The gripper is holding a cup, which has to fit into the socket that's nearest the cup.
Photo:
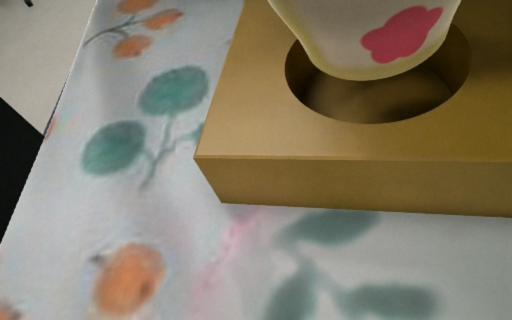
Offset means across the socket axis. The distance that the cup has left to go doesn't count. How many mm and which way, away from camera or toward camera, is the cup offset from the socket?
1.4 mm away from the camera.

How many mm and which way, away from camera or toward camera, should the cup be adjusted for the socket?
1.4 mm toward the camera.

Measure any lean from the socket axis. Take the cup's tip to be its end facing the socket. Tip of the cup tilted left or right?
Right

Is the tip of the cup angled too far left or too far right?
Too far right

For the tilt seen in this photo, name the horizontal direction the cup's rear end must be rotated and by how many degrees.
Right, 5°
